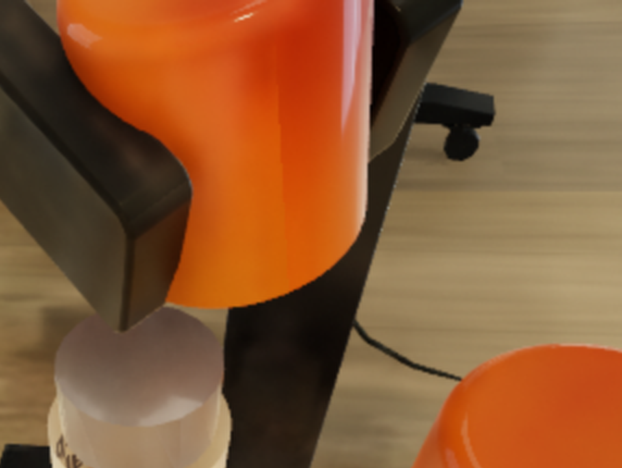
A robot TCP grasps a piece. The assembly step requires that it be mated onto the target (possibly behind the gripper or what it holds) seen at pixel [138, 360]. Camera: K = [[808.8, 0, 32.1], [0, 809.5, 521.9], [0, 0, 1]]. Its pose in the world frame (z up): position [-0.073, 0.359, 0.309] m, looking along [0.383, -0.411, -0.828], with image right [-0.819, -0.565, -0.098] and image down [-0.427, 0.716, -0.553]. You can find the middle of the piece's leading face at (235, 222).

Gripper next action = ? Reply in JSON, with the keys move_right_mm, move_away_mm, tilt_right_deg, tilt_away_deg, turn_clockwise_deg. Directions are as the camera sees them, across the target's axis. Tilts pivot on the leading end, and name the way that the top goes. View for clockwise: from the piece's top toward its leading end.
{"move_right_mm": -10.1, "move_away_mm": -4.5, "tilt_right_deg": 11, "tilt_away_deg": 3, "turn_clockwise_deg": 0}
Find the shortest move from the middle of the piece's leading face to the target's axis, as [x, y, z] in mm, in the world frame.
[7.1, 8.4, 0.0]
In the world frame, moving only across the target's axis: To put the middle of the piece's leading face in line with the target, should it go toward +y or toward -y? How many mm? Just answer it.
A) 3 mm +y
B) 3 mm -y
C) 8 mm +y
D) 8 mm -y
C
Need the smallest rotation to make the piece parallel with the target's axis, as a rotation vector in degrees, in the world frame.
[8, -9, 0]
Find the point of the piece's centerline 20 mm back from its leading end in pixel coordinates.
(213, 41)
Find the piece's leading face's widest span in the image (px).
254 px
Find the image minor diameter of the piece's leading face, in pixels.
160 px
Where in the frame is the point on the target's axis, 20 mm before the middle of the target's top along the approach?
(140, 225)
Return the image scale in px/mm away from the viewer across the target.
5.8
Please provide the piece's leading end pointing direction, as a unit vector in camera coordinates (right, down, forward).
[0.30, 0.51, 0.81]
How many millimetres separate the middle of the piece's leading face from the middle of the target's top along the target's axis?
17 mm
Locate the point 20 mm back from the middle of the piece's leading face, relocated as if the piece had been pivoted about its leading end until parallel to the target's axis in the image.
(259, 29)
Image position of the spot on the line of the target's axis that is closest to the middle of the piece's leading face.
(139, 247)
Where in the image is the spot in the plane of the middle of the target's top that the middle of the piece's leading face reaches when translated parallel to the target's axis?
(220, 338)
